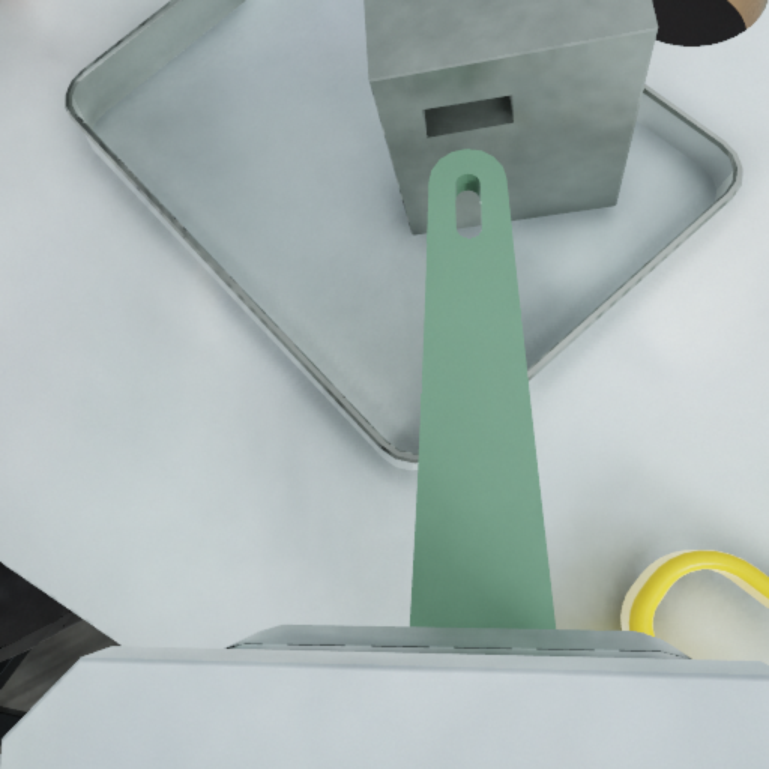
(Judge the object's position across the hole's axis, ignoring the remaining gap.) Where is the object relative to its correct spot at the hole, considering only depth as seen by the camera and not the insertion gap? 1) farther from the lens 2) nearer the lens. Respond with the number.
2

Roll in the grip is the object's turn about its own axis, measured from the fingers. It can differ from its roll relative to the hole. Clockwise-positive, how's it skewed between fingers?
+3°

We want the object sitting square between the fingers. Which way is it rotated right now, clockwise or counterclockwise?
Right now it's rotated clockwise, by 3°.

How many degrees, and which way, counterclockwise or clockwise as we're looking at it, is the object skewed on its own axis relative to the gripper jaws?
3 degrees clockwise

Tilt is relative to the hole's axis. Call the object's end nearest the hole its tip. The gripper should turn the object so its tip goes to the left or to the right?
So the tip goes to the left.

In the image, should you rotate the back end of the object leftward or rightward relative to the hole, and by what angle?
Rightward, 4°

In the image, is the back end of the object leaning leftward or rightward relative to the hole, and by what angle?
Leftward, 4°

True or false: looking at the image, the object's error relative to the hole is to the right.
False

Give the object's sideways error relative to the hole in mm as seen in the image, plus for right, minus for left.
-1.9 mm

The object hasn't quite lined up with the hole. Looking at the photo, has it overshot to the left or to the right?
It has overshot to the left.

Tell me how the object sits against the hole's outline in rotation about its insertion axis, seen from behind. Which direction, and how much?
Clockwise, 4 degrees
